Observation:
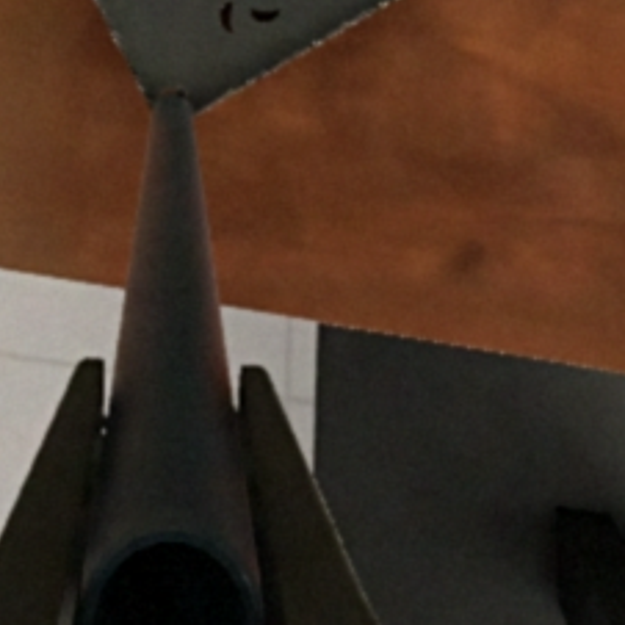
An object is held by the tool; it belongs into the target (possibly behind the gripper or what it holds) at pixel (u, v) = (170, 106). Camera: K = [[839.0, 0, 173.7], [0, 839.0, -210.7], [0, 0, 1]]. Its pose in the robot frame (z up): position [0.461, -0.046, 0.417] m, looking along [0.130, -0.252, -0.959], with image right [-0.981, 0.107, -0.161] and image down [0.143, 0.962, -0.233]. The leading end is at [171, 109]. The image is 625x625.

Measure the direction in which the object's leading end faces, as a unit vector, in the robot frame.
[0.16, -0.04, -0.99]
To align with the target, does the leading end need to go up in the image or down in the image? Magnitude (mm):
up, 0.7 mm
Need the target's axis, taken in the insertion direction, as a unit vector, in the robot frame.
[0.00, 0.00, -1.00]
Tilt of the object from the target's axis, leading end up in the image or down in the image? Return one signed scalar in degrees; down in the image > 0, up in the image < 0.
-1
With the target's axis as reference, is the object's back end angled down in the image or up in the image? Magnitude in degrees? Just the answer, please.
down, 1°
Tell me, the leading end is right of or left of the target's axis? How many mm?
right, 1.0 mm
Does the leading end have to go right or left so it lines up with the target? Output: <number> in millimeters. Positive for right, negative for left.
-1.0
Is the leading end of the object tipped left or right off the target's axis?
left
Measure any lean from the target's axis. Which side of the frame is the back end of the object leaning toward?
Right
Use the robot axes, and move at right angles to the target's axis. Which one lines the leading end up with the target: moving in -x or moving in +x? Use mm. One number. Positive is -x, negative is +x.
-0.9
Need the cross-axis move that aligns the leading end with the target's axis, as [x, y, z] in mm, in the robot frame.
[0.9, -0.8, 0.0]
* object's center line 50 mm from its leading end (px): [171, 132]
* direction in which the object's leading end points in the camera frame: [0.00, 0.21, 0.98]
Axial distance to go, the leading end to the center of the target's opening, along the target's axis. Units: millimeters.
Unclear from nearly end-on: about 0 to 16 mm. A look from the side would help.
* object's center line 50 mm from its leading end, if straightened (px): [147, 128]
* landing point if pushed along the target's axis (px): [173, 108]
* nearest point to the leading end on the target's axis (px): [169, 107]
